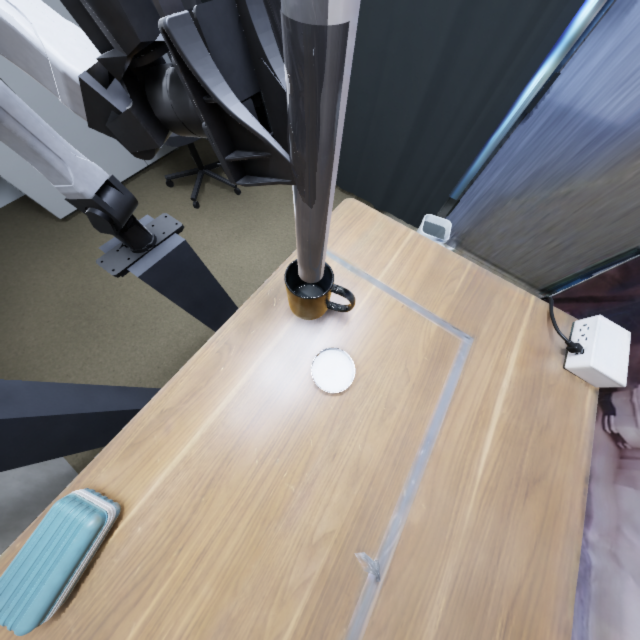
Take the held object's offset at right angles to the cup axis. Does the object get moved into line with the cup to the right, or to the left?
left

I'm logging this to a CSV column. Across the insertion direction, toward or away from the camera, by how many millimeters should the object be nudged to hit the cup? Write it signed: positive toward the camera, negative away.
6.2

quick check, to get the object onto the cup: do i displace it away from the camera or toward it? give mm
toward the camera, 6.2 mm

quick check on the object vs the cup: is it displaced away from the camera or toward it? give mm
away from the camera, 6.2 mm
